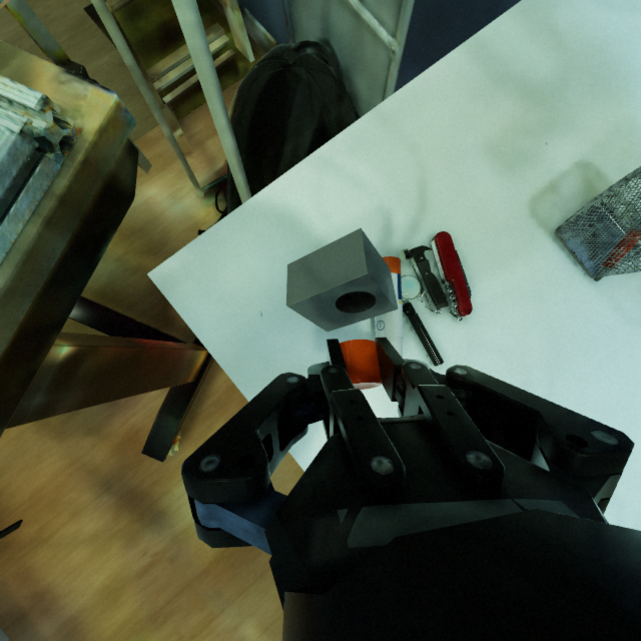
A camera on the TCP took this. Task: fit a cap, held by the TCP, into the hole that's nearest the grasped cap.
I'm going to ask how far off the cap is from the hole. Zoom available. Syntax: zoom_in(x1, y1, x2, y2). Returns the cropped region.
zoom_in(260, 270, 390, 400)
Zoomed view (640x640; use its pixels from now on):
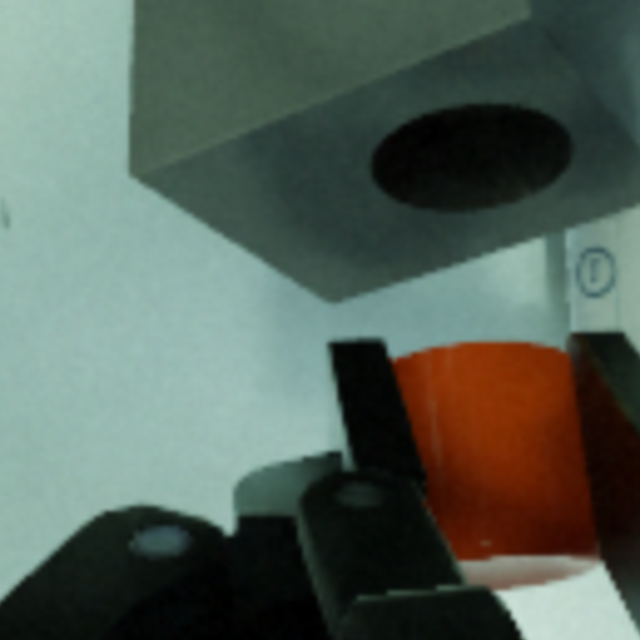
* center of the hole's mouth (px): [471, 161]
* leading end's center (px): [468, 376]
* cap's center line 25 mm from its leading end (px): [491, 574]
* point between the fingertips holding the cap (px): [471, 411]
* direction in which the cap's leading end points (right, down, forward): [-0.06, -0.92, 0.40]
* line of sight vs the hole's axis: 59 deg
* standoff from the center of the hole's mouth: 32.1 mm
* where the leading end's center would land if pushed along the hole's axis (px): [446, 163]
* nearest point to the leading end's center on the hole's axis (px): [495, 374]
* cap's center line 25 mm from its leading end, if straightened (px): [488, 570]

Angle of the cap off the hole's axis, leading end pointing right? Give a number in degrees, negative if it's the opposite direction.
-1
